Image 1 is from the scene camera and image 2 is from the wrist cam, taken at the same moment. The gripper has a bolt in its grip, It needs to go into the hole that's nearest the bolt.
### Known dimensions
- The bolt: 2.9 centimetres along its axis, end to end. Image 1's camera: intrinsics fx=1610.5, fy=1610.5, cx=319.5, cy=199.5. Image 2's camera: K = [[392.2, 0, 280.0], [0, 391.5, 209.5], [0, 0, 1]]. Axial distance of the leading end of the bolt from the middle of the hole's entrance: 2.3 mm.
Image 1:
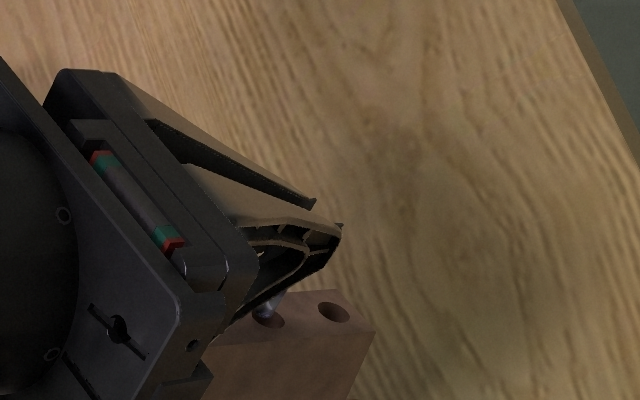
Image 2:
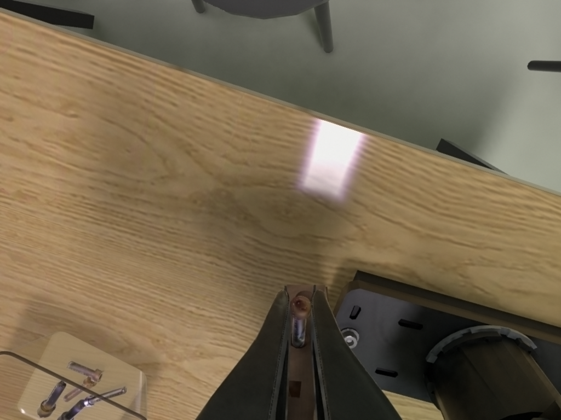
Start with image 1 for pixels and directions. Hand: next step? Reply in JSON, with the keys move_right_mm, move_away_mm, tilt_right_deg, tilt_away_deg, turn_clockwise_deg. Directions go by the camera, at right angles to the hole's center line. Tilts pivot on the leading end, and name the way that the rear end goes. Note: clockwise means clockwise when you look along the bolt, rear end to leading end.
{"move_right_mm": 2.0, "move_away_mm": 2.4, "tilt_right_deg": -7, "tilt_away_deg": 6, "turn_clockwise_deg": 0}
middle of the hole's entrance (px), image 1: (267, 317)
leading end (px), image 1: (262, 312)
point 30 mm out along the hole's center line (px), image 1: (305, 225)
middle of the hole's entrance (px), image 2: (299, 339)
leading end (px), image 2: (298, 342)
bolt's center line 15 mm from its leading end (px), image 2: (299, 323)
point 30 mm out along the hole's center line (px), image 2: (289, 298)
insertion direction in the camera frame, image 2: [0.16, 0.76, 0.63]
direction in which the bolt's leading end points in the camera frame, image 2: [0.00, 0.76, 0.64]
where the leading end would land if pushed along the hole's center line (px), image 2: (298, 345)
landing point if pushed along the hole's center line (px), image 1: (259, 319)
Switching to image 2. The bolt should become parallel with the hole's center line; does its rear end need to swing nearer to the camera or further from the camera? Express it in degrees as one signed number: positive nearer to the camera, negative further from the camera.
-2
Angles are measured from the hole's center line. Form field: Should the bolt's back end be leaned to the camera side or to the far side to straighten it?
The back end should be leaned 2° to the far side.
